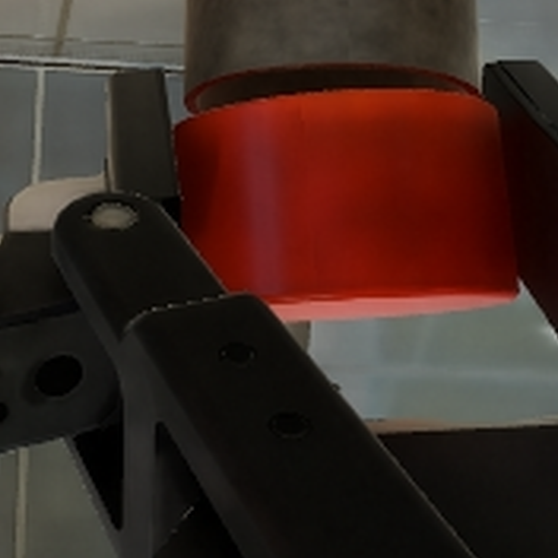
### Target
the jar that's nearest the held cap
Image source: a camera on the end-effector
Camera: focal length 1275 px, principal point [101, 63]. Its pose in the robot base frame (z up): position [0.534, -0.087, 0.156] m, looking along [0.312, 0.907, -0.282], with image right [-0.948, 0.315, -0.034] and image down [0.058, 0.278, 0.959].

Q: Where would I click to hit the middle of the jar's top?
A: [330, 104]
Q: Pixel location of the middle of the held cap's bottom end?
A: [326, 126]
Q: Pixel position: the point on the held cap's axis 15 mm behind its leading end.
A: [337, 242]
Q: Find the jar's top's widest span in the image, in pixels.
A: 298
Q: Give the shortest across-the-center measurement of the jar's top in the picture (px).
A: 75
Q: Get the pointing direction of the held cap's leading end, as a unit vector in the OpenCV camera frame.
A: [-0.04, -0.97, 0.26]
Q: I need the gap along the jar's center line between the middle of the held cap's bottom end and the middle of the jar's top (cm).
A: 0.24
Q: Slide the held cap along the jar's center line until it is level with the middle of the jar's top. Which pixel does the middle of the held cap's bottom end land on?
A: [326, 108]
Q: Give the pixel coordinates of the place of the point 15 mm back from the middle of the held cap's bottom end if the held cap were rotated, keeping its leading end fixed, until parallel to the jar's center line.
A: [328, 242]
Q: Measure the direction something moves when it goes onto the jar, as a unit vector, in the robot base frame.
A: [0.00, 0.00, -1.00]
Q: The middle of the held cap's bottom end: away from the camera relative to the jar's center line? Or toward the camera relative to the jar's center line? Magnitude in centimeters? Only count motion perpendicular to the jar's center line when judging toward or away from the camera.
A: 0.23 cm away
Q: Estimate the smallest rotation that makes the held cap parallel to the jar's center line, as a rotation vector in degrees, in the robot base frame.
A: [3, 4, 0]
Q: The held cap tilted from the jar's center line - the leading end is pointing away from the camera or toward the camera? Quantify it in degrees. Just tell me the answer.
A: 2.3° toward
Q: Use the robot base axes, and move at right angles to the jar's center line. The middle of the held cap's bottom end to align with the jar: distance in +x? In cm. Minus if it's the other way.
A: -0.08
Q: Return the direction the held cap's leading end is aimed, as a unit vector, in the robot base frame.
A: [0.06, -0.05, -1.00]
